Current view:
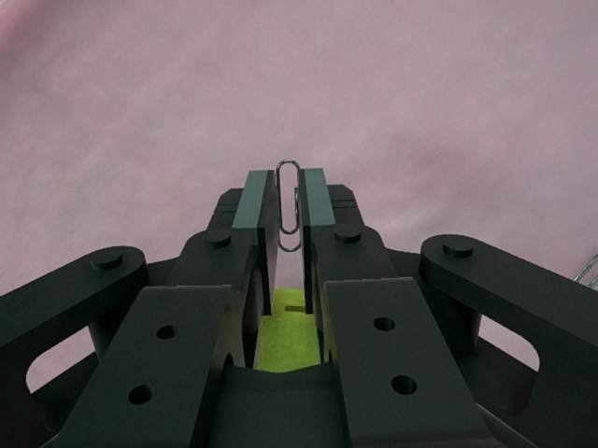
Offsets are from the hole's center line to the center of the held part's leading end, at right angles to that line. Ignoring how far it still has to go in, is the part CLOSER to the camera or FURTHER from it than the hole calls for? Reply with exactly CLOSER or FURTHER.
FURTHER
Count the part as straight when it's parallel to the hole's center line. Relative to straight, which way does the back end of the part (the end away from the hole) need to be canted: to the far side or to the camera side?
Camera side
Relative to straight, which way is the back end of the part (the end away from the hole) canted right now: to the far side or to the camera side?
Far side
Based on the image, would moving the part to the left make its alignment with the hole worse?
Yes
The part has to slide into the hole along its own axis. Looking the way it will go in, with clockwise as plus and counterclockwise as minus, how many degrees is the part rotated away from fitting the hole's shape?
-9°
